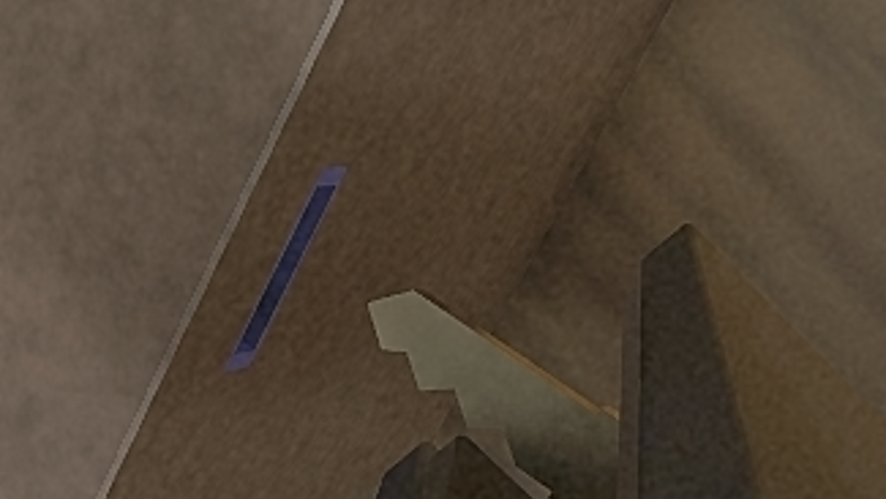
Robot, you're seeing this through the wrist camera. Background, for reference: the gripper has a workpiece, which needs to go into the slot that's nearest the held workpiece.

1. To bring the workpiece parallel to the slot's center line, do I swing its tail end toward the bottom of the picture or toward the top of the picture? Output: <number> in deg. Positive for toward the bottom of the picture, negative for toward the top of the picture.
-1

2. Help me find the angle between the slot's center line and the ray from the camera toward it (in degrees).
66 degrees

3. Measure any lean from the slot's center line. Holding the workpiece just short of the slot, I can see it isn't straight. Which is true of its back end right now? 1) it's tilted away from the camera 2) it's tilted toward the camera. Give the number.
2

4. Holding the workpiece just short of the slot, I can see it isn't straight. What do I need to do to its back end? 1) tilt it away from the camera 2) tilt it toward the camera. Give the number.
1

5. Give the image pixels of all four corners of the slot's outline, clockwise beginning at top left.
x=316, y=186, x=336, y=185, x=254, y=350, x=234, y=354

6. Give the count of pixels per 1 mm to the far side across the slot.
4.8

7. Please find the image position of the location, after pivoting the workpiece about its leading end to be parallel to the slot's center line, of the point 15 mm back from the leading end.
x=523, y=403

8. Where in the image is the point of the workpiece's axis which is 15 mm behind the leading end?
x=519, y=405

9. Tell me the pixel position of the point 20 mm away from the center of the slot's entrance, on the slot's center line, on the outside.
x=473, y=401

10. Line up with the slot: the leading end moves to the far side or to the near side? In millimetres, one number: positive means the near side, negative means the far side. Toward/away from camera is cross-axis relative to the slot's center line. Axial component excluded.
-3.7

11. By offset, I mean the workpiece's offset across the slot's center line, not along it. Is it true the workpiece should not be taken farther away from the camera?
No

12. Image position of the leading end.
x=374, y=300

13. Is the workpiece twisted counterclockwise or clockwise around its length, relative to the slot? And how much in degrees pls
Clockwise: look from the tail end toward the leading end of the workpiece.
clockwise, 3 degrees

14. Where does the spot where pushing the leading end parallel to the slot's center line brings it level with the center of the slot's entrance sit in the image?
x=284, y=239

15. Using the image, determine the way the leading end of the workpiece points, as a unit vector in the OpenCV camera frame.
[-0.75, -0.55, 0.37]

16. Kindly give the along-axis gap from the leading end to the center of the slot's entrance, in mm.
9.5 mm

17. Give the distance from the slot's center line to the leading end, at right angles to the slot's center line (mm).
4.3 mm
